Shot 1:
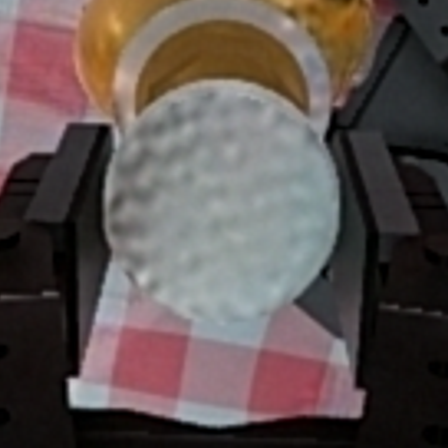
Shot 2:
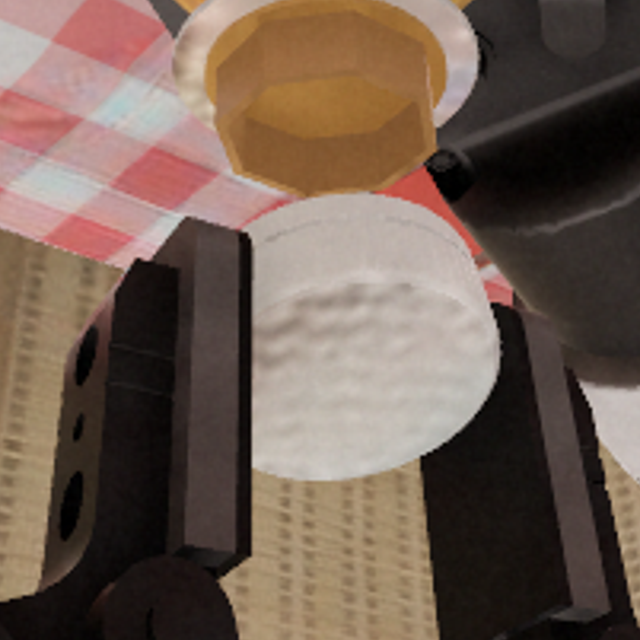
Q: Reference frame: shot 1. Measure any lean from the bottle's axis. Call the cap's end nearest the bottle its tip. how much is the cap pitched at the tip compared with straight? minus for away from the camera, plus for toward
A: -18.3°

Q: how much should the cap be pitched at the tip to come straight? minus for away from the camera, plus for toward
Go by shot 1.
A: +18.3°
